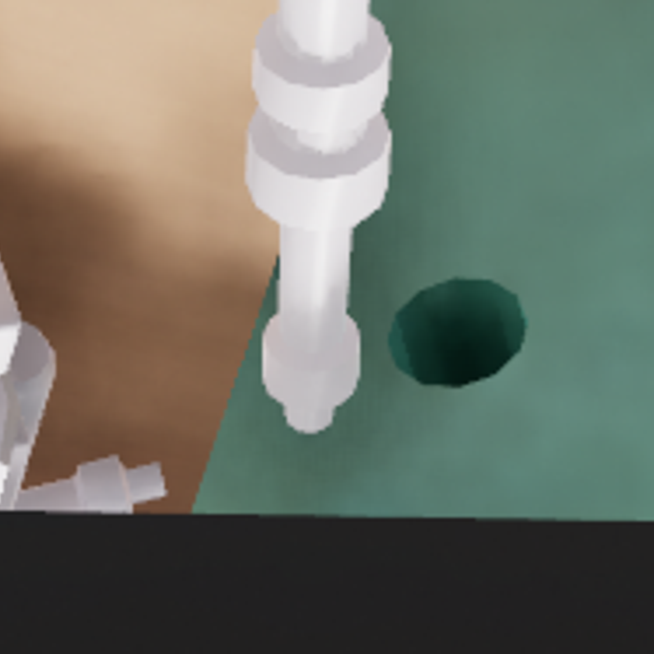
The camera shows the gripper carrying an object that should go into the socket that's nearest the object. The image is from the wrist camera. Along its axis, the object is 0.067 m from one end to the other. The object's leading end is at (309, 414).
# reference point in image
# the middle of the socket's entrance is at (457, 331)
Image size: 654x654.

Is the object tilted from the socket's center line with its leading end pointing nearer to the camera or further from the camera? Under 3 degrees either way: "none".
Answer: none
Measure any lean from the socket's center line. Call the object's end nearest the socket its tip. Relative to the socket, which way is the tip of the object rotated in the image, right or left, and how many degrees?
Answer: Left, 13.8 degrees
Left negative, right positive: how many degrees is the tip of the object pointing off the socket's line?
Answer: -13.8°
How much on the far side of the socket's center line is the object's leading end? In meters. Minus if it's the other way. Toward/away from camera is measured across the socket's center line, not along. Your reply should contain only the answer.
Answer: -0.0050
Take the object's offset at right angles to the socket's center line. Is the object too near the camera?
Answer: Yes
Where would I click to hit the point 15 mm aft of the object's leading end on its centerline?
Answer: (317, 173)
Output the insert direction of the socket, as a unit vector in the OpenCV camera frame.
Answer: [0.20, 0.76, 0.61]
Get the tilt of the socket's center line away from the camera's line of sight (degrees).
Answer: 42.2
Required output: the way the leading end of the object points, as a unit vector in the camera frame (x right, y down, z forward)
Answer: [-0.03, 0.81, 0.58]
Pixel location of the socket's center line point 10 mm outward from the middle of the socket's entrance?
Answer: (417, 188)
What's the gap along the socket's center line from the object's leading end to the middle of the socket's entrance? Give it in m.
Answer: 0.0031 m
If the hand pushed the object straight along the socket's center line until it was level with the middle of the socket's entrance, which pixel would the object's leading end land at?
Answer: (323, 458)
